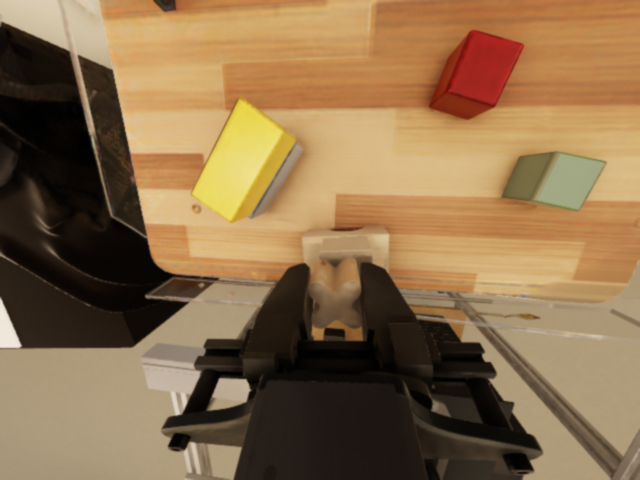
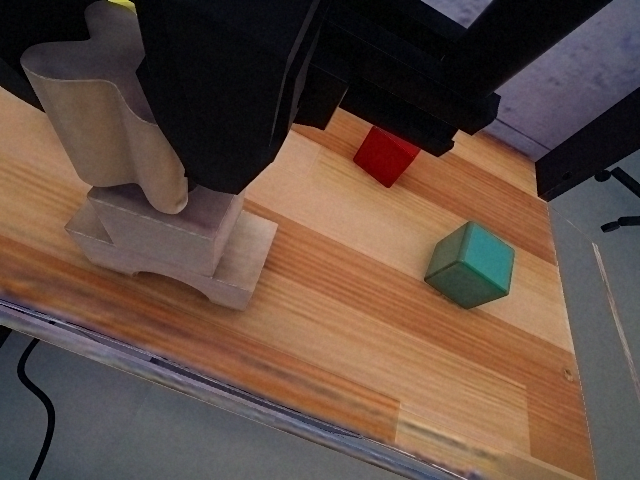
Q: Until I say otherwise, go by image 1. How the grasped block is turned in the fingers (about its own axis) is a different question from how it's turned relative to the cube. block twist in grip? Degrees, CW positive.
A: -2°

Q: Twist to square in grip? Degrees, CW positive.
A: +2°

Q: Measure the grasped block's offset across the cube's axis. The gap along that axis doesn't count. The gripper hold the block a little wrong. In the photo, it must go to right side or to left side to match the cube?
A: Right side

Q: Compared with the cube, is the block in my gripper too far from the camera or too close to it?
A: It's too far from the camera.

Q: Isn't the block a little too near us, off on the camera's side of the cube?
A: No
